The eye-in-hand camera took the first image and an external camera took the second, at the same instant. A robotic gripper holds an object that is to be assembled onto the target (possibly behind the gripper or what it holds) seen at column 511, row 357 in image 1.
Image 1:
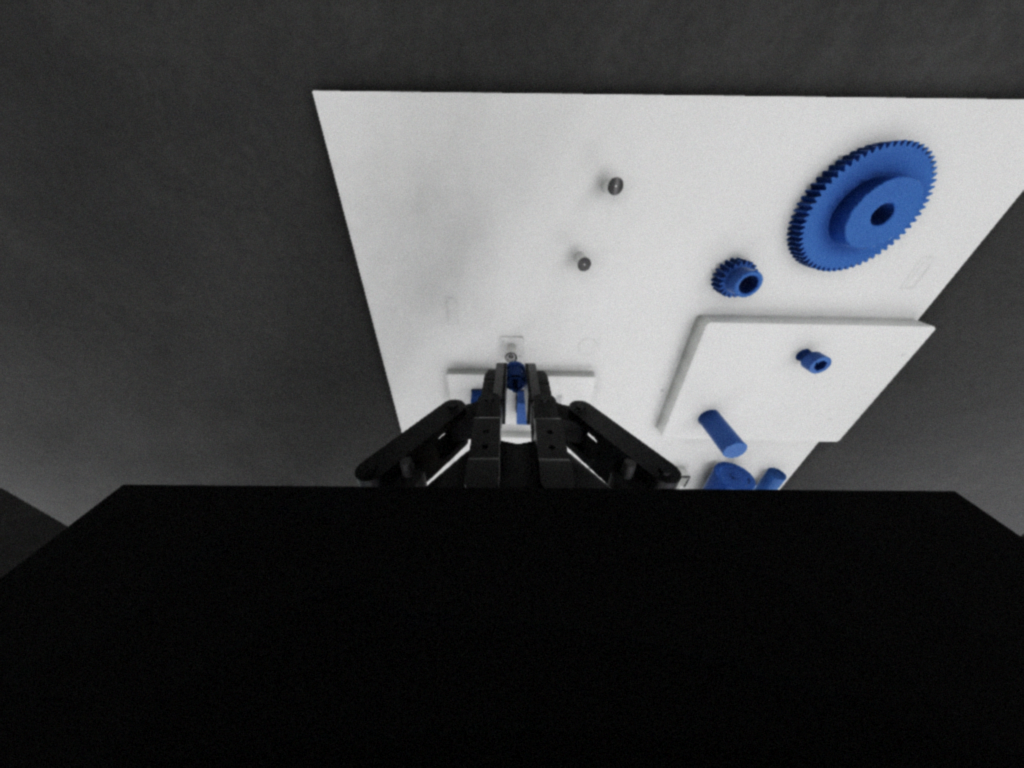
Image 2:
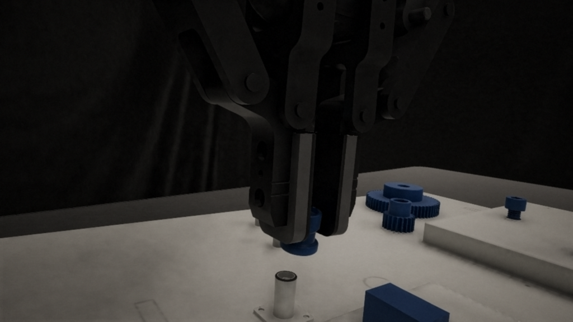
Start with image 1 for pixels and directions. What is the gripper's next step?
Tilt the object's back end 6 degrees nearer to the camera, pivoting on its leading end. Move the object 0.0030 m to the left and 0.0025 m nearer to the camera. Then guide it straight on.
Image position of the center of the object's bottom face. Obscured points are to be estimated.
(515, 369)
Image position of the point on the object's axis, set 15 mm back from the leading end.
(515, 383)
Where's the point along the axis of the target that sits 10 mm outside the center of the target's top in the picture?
(510, 365)
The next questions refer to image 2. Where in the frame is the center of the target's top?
(286, 275)
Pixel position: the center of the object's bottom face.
(298, 247)
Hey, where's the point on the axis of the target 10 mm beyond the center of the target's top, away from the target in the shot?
(287, 249)
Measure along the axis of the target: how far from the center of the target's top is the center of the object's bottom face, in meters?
0.0113 m
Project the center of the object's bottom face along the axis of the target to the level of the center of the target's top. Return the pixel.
(296, 276)
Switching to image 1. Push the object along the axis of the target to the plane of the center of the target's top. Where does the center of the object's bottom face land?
(515, 361)
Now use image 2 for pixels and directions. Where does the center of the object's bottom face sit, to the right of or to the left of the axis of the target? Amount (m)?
0.0039 m right
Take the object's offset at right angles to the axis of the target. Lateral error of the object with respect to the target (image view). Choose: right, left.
Right
